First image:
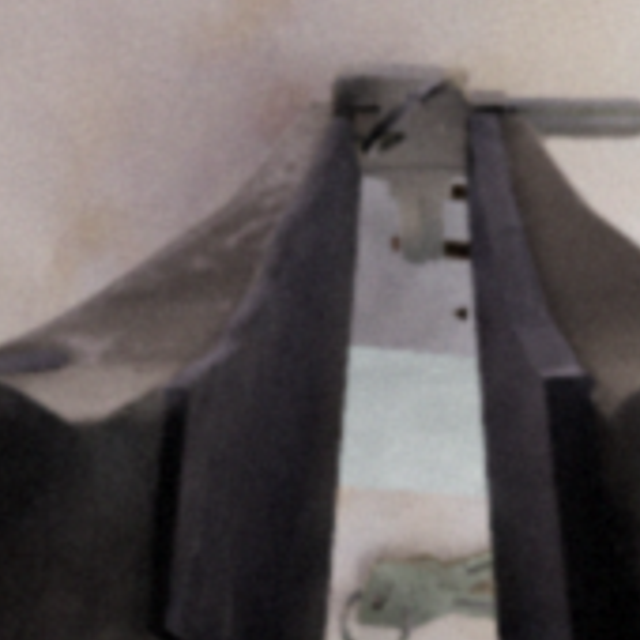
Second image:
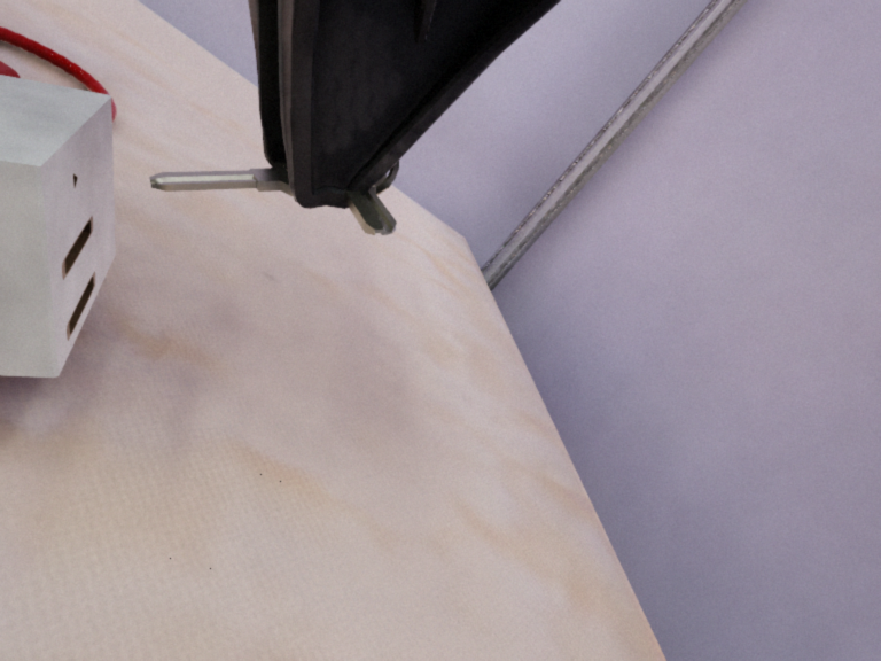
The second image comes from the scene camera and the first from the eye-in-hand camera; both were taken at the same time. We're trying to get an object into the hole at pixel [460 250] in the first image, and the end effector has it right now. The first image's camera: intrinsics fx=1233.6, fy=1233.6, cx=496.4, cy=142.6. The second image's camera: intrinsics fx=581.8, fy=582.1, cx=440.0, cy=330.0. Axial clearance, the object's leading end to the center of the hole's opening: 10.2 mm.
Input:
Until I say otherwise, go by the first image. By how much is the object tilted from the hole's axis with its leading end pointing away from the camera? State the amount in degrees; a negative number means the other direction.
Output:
10
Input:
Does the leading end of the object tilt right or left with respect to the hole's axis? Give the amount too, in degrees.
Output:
right, 9°
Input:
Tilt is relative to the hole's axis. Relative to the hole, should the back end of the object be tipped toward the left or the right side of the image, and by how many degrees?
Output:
Toward the right side, 9 degrees
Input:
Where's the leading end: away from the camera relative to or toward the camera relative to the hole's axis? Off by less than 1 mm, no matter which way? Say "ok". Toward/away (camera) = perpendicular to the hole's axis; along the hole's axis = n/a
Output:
toward
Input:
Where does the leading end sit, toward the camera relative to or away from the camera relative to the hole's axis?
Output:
toward
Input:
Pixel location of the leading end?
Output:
[423, 260]
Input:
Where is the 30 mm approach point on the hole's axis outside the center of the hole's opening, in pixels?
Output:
[505, 120]
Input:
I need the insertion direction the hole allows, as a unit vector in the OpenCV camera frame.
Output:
[-0.22, 0.65, 0.72]
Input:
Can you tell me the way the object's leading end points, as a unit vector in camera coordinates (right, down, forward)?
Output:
[-0.03, 0.56, 0.83]
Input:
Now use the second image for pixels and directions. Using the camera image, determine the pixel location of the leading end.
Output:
[150, 183]
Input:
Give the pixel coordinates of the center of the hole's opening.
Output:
[78, 245]
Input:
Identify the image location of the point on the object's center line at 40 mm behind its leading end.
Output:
[359, 176]
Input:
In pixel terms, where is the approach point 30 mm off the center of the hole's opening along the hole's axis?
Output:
[259, 264]
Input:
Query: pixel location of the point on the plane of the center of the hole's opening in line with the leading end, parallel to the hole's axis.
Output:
[86, 173]
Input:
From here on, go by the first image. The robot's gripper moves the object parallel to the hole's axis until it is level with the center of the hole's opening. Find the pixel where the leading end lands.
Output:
[410, 301]
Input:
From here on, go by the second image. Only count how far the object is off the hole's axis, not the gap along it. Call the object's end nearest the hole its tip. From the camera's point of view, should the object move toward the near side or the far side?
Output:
Toward the near side.
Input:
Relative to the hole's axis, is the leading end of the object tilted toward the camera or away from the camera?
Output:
toward
